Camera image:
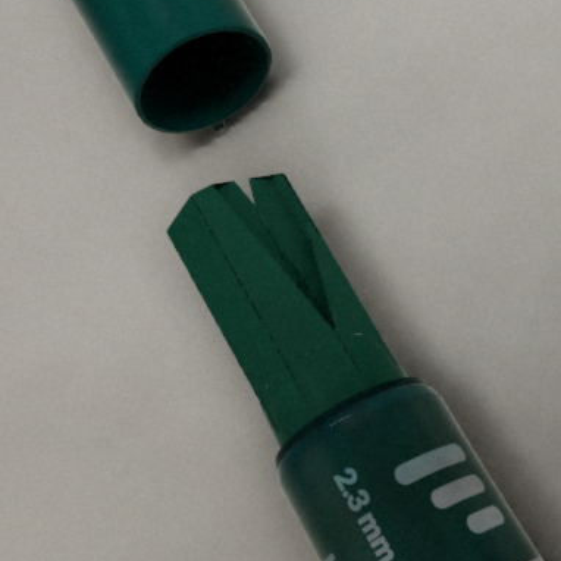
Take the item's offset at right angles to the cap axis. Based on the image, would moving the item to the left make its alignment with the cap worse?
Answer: Yes
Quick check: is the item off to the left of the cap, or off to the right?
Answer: It's off to the left.
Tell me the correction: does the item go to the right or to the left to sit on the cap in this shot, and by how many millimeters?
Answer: To the right, 5.1 millimeters
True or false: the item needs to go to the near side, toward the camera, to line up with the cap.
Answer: False
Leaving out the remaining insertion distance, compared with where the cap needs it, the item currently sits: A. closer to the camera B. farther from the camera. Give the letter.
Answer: A
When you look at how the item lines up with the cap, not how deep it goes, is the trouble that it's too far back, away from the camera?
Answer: No
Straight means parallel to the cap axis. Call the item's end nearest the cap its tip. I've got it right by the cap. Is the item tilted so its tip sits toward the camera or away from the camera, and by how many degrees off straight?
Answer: Tip away from the camera, 3°
